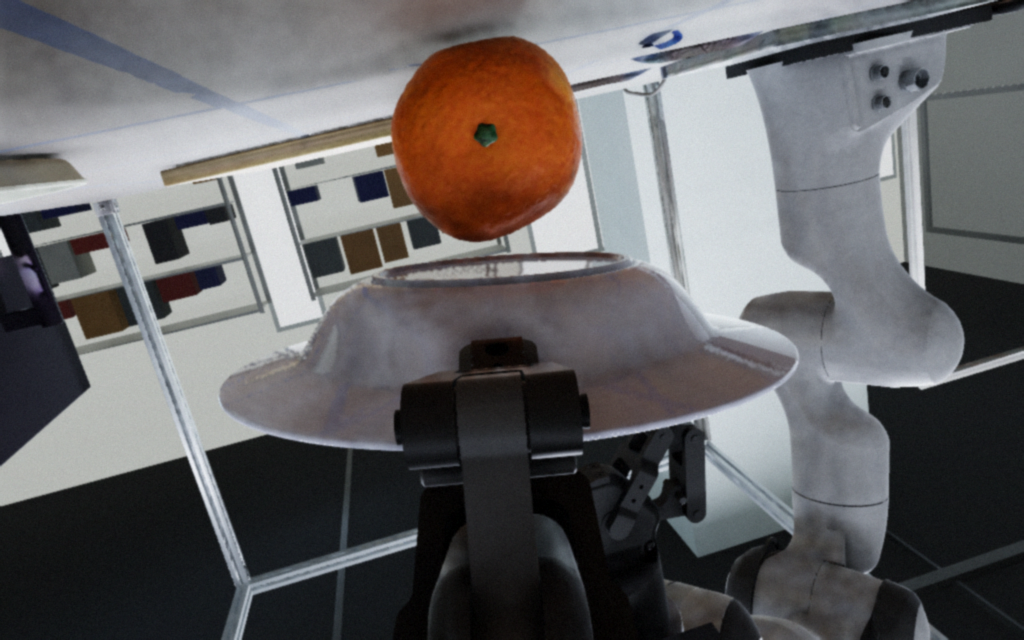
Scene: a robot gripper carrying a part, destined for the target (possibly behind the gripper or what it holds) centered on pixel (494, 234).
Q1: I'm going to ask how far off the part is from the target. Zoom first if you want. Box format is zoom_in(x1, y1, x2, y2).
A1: zoom_in(240, 100, 620, 480)
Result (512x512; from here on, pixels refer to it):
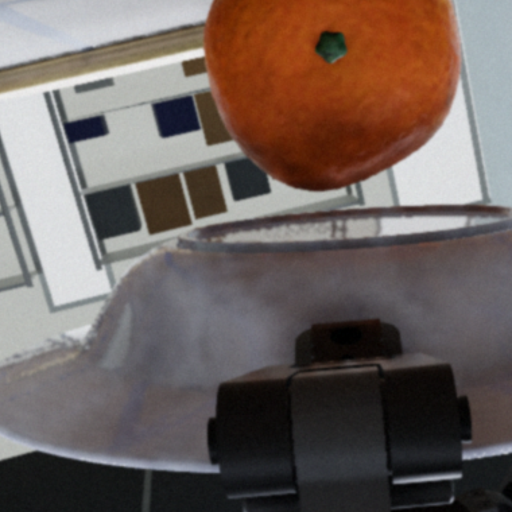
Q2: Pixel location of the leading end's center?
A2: (352, 220)
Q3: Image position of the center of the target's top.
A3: (343, 180)
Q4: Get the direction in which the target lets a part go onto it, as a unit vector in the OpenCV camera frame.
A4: [-0.21, -0.94, -0.26]
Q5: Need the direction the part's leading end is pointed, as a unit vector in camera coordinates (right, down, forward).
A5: [-0.07, -0.98, -0.17]
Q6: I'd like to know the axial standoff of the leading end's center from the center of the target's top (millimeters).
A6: 11.6
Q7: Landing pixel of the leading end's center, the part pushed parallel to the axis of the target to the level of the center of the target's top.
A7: (344, 182)
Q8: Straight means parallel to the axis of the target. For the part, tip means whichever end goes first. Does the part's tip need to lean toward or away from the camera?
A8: It needs to lean toward the camera.
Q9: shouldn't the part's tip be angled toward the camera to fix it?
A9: yes
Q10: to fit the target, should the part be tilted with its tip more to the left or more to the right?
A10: left
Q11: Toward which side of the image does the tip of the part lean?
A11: Right
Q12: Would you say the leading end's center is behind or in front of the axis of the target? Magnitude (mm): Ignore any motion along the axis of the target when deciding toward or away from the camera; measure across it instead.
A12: Unclear from this view: somewhere between 11.0 mm in front and 2.0 mm behind. I'd look again from closer, or from another side.
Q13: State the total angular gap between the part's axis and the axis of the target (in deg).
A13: 10.0
